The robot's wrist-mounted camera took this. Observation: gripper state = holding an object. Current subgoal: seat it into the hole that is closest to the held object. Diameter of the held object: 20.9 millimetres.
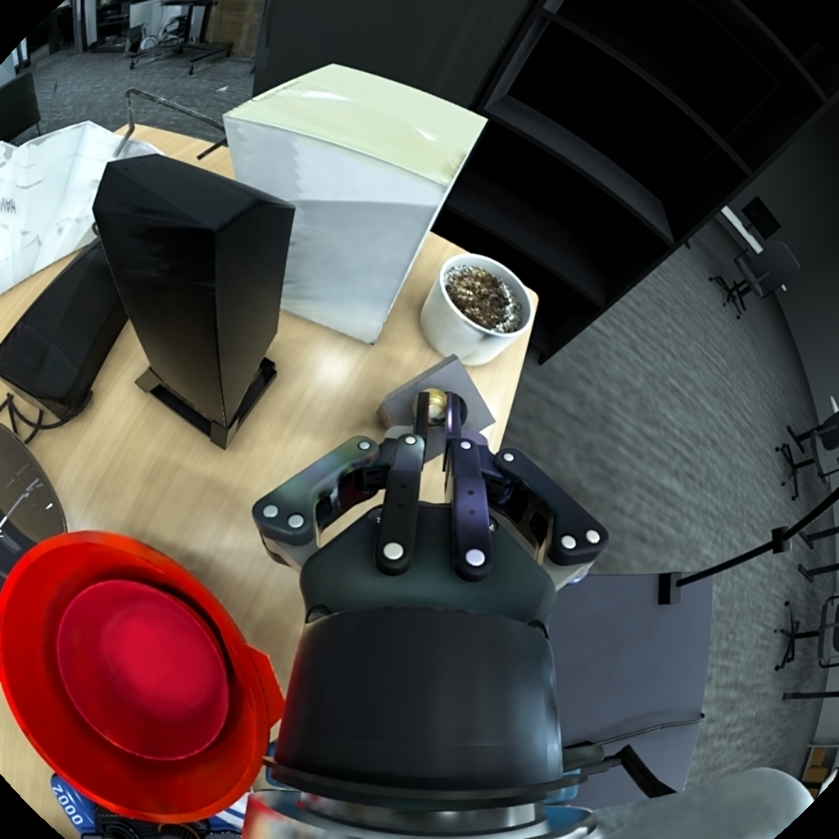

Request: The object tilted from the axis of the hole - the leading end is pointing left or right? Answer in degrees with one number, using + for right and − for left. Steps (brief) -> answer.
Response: Leading end at (431,407)
20 mm back along its center line: (433,412)
If it were straight, that would be at (432,415)
The difference has a component of 1.0 px right
At about 2.01 px/mm, that's 1.0 / 2.01 = 0.5 mm
Its back end leans asin(0.5 / 20) = 1° that way, so its leading end points left
Answer: -1
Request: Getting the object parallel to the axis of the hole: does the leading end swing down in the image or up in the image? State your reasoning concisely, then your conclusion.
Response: Leading end at (431,407)
20 mm back along its center line: (433,412)
If it were straight, that would be at (432,415)
The difference has a component of 3.7 px up in the image
At about 1.96 px/mm, that's 3.7 / 1.96 = 1.9 mm
Its back end leans asin(1.9 / 20) = 5° that way, so its leading end points down in the image
Answer: up
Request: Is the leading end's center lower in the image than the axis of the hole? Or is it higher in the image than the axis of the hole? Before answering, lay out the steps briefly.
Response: Leading end at (431,407), hole at (446,412)
Gap along the axis ≈ 2.3 mm
Pushed straight in, it lands at (431,406)
Its miss has a component of 5.6 px up in the image
Scale that way ≈ 1.76 px/mm
Offset = 5.6 / 1.76 = 3.2 mm
Answer: higher
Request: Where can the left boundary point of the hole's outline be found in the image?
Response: (425,412)
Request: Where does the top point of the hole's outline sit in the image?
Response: (446,391)
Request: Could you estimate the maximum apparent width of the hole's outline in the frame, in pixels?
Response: 42 px
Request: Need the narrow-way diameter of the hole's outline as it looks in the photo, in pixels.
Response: 41 px
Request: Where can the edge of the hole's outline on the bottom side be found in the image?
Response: (446,432)
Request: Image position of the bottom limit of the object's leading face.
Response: (431,426)
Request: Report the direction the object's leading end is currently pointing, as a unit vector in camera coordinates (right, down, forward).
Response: [-0.01, -0.14, 0.99]
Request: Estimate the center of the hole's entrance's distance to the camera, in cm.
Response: 21.1 cm
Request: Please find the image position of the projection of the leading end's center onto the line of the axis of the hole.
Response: (446,413)
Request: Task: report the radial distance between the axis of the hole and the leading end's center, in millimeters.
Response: 8.9 mm
